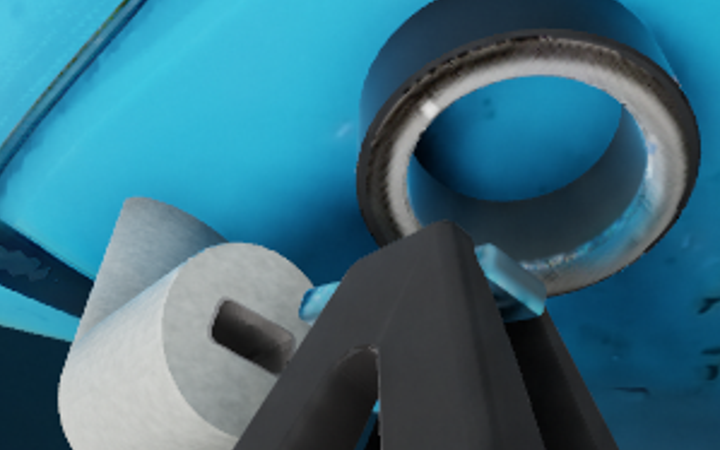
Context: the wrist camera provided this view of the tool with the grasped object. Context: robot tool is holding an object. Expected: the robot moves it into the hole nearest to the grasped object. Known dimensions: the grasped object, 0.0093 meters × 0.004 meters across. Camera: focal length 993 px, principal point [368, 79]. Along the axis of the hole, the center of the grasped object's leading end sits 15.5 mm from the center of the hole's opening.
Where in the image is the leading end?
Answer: [327, 321]
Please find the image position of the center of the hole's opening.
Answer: [252, 337]
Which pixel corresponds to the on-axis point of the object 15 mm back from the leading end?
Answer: [417, 302]
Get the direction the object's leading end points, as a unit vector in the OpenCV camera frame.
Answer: [-0.66, 0.30, 0.68]
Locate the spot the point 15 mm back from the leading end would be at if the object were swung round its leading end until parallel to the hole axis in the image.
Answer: [405, 280]
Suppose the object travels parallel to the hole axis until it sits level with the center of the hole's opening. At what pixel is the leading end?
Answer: [259, 356]
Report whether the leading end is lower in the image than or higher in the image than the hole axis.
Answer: Lower
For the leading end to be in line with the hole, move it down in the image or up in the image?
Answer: Up
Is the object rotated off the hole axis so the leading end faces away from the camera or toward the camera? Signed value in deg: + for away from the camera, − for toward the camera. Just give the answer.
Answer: -1
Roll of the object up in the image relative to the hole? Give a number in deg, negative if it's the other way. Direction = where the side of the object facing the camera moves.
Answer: -1
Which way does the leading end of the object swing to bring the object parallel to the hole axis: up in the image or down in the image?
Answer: Down
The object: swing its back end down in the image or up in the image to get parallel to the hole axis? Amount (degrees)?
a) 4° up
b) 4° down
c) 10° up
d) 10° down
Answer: c
